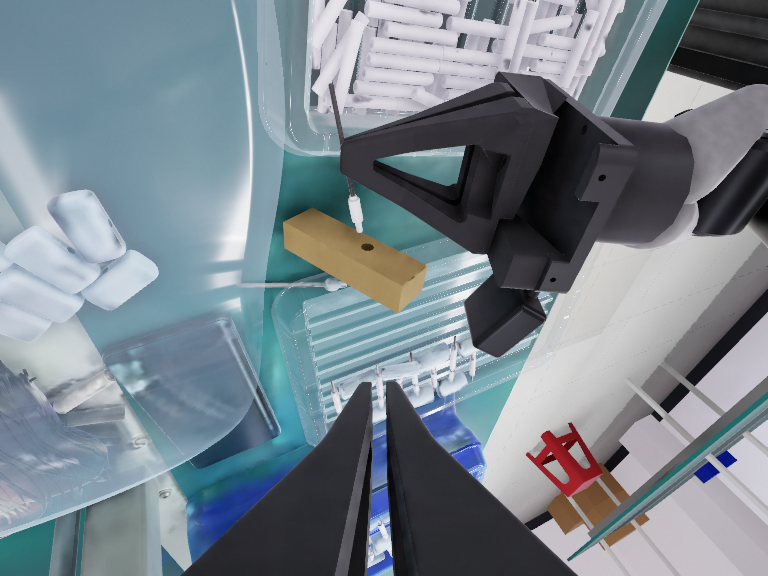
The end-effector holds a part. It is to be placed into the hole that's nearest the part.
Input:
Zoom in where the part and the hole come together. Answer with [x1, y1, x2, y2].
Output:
[320, 160, 430, 270]
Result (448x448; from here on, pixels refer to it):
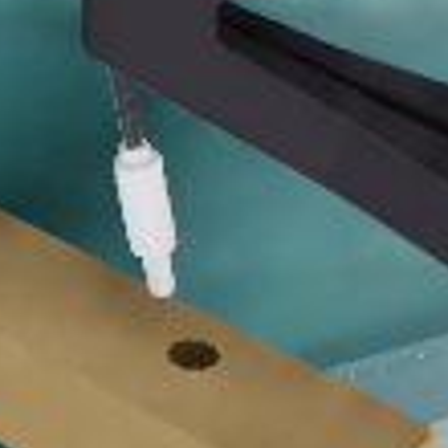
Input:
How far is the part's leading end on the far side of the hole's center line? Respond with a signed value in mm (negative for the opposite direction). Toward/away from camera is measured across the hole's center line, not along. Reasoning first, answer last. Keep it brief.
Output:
Leading end at [162, 291], hole at [193, 354]
Gap along the axis ≈ 6.9 mm
Pushed straight in, it lands at [159, 336]
Its miss has a component of 15.6 px farther from the camera
Scale that way ≈ 4.32 px/mm
Offset = 15.6 / 4.32 = 3.6 mm
Final answer: 3.6
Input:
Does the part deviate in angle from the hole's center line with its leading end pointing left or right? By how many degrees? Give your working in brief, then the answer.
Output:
Leading end at [162, 291]
20 mm back along its center line: [134, 150]
If it were straight, that would be at [174, 150]
The difference has a component of 39.1 px left
At about 8.32 px/mm, that's 39.1 / 8.32 = 4.7 mm
Its back end leans asin(4.7 / 20) = 14° that way, so its leading end points right
Final answer: Right, 14°
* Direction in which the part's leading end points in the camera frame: [0.13, 0.76, 0.64]
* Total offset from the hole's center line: 5.9 mm
